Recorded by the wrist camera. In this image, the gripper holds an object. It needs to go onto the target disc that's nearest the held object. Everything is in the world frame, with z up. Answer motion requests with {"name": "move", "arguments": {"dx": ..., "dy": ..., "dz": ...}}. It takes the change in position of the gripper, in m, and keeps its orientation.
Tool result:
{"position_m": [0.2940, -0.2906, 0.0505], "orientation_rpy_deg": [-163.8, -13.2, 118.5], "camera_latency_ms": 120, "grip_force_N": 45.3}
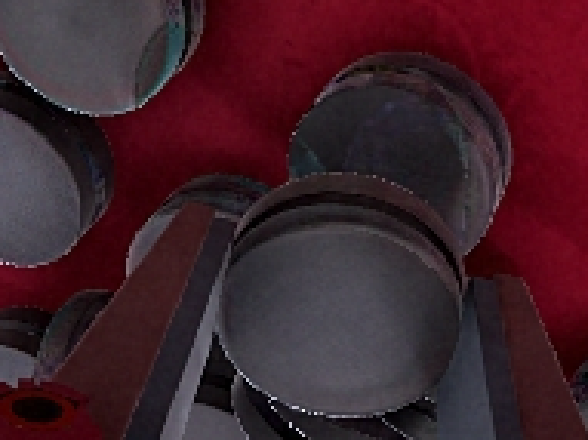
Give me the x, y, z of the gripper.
[0.2940, -0.2906, 0.0505]
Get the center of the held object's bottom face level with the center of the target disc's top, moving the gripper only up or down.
{"name": "move", "arguments": {"dx": 0.0000, "dy": 0.0000, "dz": -0.0206}}
